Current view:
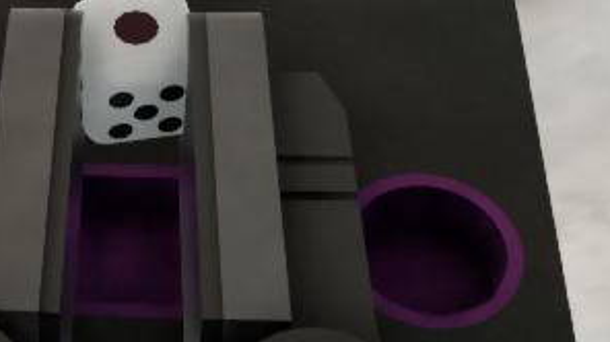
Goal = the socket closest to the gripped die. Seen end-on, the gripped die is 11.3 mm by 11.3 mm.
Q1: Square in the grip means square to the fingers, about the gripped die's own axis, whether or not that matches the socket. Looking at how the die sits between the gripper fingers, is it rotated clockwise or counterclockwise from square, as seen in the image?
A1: Counterclockwise

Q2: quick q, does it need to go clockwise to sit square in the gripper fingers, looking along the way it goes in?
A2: yes

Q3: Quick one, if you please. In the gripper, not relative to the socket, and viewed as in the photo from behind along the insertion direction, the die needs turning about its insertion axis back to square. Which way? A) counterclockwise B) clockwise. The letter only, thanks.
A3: B

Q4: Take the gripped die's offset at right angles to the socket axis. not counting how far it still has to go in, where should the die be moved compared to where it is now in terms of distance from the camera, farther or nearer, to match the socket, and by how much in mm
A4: nearer, 5.4 mm

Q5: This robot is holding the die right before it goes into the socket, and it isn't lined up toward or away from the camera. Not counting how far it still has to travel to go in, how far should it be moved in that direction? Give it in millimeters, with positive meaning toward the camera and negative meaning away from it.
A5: +5.4 mm

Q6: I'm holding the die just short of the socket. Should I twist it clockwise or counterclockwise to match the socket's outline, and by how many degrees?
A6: Clockwise, 12 degrees.

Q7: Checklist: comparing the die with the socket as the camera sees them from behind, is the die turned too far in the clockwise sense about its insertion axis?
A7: No
